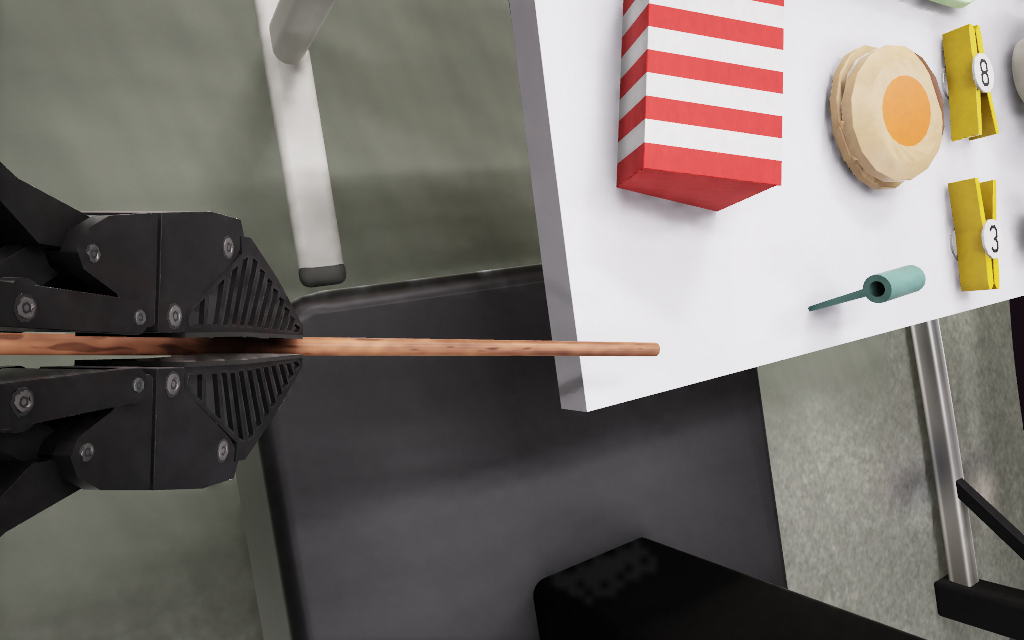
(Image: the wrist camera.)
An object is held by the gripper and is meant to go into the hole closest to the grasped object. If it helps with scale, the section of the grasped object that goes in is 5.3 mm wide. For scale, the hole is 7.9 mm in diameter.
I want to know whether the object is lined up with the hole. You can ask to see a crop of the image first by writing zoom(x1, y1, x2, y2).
zoom(580, 160, 1020, 600)
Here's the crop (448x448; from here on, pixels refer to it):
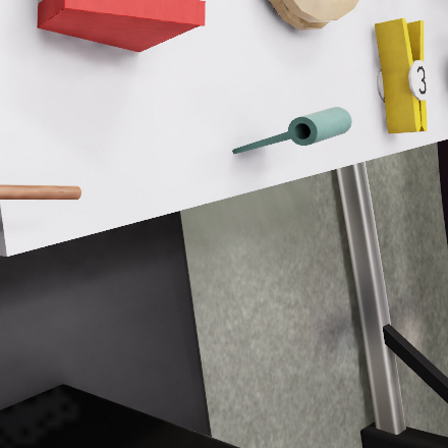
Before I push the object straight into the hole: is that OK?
Not yet. Swing the object's rear end 15° toward the bottom of the picture and 12° nearer to the camera, pivoting on its leading end. Shift the object 2.3 mm toward the bottom of the picture and 5.5 mm further from the camera. Then slide it straight in.
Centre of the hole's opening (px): (302, 131)
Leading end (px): (79, 192)
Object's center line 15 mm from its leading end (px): (41, 192)
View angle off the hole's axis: 31°
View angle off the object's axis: 61°
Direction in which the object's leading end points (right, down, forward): [0.96, 0.02, 0.27]
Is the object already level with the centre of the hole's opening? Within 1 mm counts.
No
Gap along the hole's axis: 155.0 mm
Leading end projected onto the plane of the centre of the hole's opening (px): (311, 123)
